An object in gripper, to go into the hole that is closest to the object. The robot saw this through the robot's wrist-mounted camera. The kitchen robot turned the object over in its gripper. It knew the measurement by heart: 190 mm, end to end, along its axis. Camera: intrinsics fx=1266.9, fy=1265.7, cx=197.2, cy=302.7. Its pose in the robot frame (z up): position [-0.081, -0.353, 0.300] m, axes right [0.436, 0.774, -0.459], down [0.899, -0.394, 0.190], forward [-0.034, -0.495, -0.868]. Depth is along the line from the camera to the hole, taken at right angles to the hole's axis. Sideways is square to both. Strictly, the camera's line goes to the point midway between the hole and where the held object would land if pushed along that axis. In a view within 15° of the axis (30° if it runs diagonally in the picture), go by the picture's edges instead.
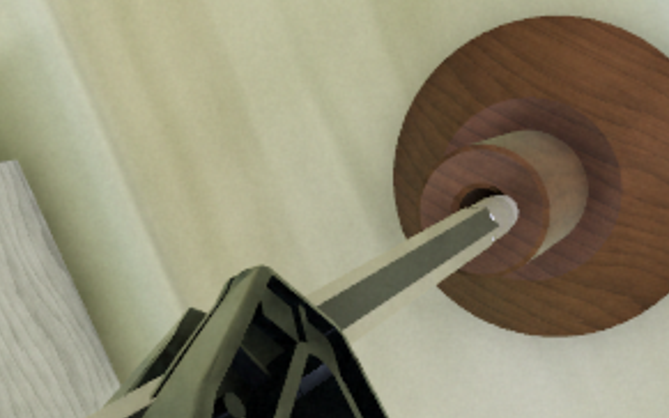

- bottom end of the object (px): (501, 211)
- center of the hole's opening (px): (480, 212)
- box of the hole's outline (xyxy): [454, 185, 506, 238]
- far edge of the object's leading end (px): (485, 219)
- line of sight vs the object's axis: 15°
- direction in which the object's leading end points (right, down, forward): [0.43, -0.20, 0.88]
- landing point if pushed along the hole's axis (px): (505, 209)
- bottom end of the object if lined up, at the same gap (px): (476, 214)

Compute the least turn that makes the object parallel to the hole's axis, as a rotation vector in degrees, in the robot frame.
[1, -1, 0]

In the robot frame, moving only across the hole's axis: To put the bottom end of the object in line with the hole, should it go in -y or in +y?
-y

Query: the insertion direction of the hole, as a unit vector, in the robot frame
[0.00, 0.00, -1.00]

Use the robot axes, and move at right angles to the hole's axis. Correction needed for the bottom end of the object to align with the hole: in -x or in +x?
-x

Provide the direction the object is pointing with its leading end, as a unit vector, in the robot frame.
[-0.02, -0.02, -1.00]

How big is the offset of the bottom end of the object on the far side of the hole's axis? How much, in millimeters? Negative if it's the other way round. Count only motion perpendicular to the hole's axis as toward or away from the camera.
-4.5

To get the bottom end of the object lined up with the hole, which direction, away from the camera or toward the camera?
away

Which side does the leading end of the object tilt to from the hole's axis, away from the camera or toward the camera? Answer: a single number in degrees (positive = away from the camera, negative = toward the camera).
1

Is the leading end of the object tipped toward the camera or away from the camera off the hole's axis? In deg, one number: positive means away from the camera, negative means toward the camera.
1

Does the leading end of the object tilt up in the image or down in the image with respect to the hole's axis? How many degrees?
up, 1°
